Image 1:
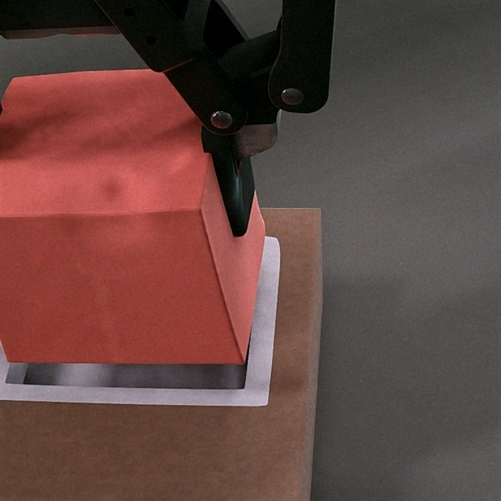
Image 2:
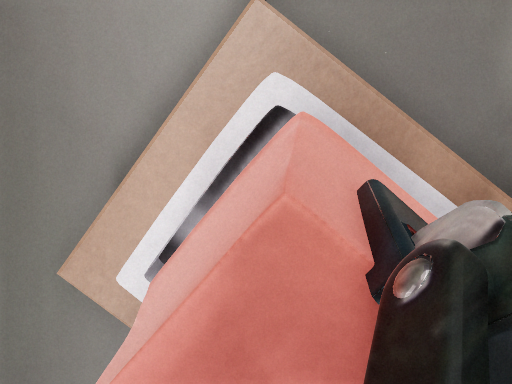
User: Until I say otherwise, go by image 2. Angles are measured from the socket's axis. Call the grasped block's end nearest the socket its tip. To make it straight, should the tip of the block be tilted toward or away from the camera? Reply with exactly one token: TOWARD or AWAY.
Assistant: AWAY
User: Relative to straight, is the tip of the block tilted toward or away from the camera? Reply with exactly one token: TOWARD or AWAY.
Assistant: TOWARD
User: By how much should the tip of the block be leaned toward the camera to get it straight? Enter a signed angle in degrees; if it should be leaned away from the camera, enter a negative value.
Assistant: -5°
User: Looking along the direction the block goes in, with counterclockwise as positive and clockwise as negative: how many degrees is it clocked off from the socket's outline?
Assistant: -3°
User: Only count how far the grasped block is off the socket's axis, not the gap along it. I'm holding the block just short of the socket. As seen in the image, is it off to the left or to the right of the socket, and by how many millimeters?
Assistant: To the right, 4.8 mm
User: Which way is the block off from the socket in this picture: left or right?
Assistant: right
